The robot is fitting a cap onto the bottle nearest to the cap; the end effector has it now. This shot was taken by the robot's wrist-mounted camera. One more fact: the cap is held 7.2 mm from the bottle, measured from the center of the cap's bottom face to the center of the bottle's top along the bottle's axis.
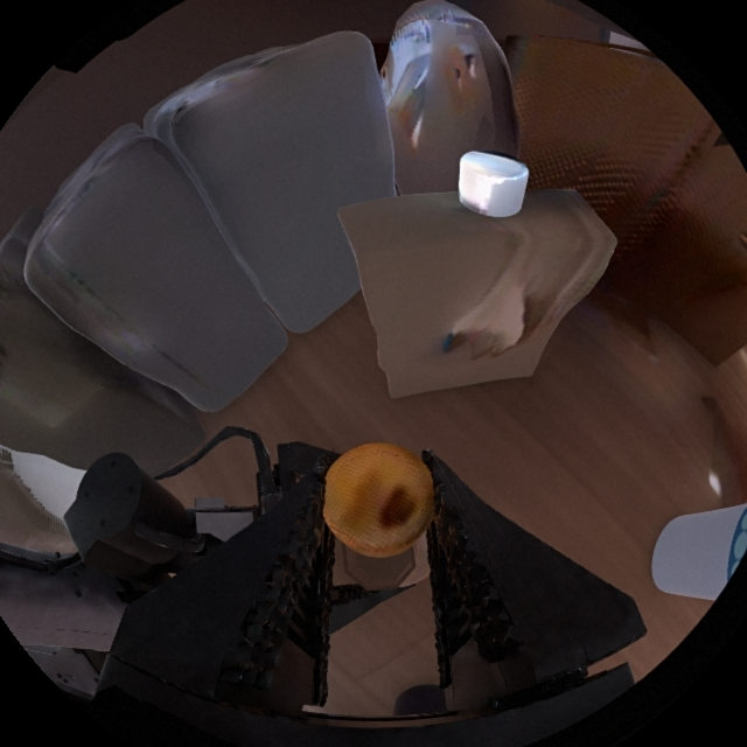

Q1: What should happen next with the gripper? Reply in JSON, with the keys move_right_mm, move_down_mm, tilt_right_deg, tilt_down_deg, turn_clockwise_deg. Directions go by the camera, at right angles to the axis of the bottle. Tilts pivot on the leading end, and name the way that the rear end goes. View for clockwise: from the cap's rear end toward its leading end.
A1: {"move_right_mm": -1.6, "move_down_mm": 17.2, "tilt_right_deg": -6, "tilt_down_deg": 14, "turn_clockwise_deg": 0}

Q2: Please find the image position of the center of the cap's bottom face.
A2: (379, 509)

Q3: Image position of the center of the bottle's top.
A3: (378, 557)

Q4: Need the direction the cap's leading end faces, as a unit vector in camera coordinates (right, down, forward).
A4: [0.04, 0.62, 0.79]

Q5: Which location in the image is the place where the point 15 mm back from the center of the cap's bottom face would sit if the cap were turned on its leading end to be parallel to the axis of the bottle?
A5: (373, 510)

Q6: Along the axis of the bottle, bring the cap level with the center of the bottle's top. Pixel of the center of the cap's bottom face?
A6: (382, 509)
